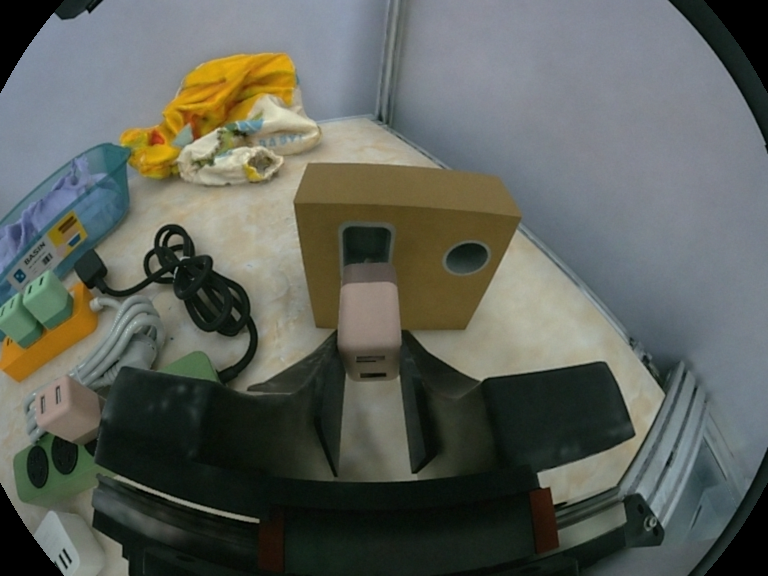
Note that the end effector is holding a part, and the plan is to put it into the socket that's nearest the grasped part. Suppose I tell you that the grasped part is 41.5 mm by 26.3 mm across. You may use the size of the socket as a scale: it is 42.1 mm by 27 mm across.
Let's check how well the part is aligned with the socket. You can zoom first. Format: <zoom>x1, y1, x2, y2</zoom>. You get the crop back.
<zoom>270, 180, 480, 390</zoom>
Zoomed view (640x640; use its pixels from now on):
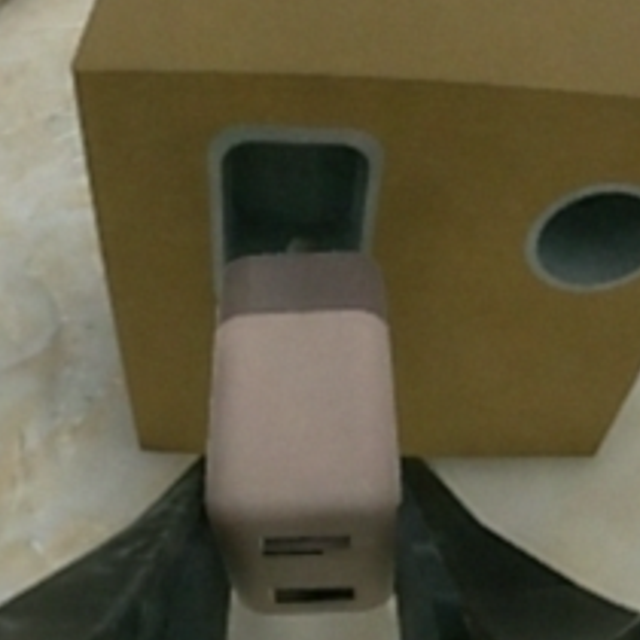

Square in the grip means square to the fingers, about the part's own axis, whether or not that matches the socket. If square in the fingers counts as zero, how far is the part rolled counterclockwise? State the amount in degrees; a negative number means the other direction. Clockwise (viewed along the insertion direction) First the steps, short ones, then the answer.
Across its leading end, its midline runs from (291, 263) to (320, 261)
Square in the fingers, that would run from (291, 262) to (320, 261)
So it's rolled about 1° counterclockwise
Answer: 1

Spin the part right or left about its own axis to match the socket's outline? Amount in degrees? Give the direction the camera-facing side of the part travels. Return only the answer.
right, 6 degrees
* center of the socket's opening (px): (292, 227)
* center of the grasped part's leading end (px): (306, 262)
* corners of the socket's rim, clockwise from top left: (220, 140), (373, 145), (353, 301), (225, 298)
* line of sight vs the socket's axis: 44 degrees
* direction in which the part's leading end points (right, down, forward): [-0.04, -0.78, 0.63]
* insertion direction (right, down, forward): [-0.03, -0.77, 0.63]
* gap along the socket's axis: 8.2 mm
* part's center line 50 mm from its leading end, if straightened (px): (306, 500)
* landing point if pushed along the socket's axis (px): (306, 231)
